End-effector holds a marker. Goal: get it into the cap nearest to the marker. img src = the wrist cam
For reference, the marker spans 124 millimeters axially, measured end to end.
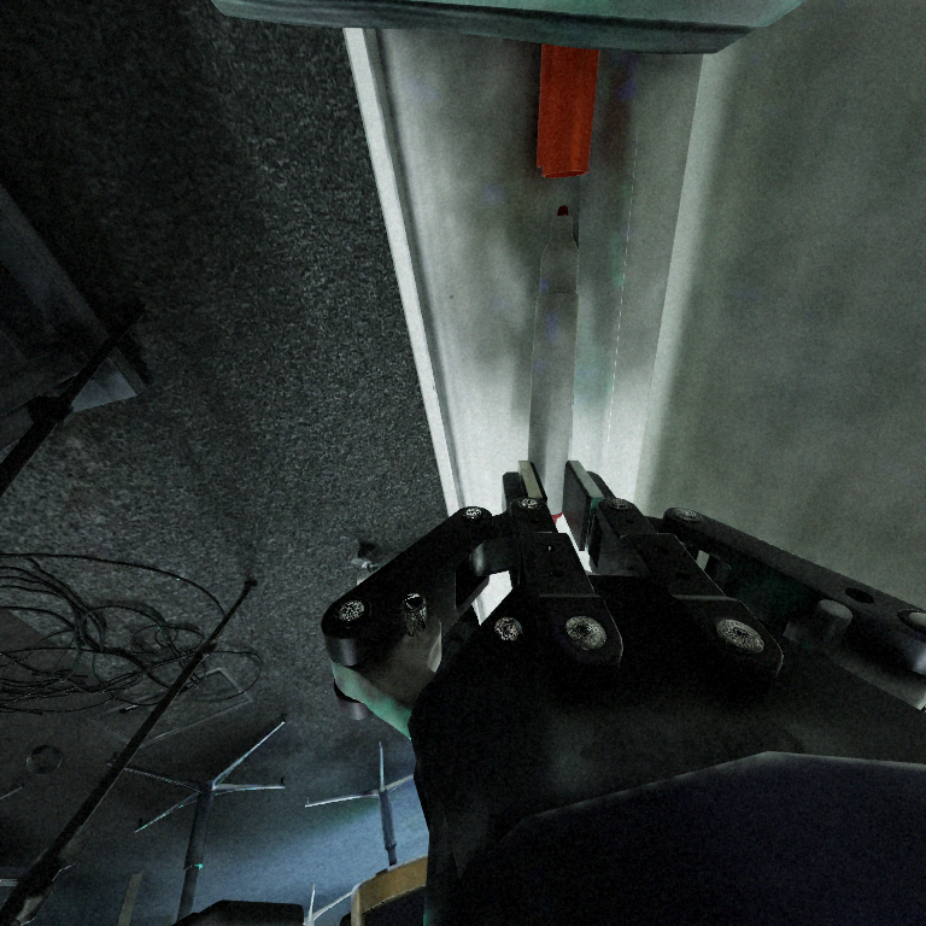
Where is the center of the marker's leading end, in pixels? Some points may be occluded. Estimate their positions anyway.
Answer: (563, 205)

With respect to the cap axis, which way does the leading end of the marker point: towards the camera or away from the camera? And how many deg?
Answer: Away, 16°

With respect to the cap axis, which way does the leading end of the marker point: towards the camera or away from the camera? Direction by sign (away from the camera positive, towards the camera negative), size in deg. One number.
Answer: 16

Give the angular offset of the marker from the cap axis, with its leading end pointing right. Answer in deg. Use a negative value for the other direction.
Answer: -1

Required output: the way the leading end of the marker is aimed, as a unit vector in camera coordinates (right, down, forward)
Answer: [0.00, -0.96, -0.27]

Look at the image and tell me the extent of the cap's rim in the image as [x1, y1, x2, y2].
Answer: [544, 171, 585, 177]

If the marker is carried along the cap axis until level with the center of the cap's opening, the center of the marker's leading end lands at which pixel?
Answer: (565, 173)

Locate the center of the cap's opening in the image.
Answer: (564, 174)

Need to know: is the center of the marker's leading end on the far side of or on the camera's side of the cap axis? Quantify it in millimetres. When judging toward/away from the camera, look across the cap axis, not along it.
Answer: Can't tell exactly from this view: probably between 5 mm to the camera's side and 9 mm to the far side. A closer look or another angle would help.

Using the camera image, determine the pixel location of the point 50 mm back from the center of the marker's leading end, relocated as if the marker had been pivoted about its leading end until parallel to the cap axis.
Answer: (551, 346)

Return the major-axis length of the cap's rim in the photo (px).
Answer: 41 px

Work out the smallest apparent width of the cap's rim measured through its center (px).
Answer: 5 px

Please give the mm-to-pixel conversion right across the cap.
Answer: 2.9

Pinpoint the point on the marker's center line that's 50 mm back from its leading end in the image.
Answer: (554, 350)
